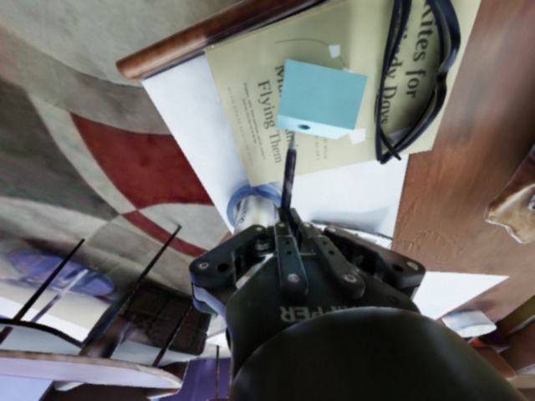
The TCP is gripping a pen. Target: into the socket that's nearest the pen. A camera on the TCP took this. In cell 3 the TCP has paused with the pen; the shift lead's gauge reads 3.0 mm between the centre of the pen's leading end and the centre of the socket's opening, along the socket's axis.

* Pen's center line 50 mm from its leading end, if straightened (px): (282, 186)
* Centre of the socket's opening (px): (303, 127)
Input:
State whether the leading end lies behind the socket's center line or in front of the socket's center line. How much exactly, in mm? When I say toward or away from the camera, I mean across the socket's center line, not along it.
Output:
Can't tell exactly from this view: somewhere between 0.0 mm and 11.0 mm behind. I'd look again from closer, or from another side.
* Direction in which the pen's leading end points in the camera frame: [0.06, -0.93, -0.37]
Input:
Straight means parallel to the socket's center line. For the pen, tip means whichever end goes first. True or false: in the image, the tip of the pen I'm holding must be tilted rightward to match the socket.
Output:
True
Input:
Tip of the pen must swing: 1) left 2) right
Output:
2
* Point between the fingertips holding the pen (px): (284, 215)
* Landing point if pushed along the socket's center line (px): (294, 127)
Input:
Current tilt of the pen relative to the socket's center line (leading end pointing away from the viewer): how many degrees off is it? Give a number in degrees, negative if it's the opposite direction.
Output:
-14
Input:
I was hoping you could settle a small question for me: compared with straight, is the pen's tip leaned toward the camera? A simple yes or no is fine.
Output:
Yes
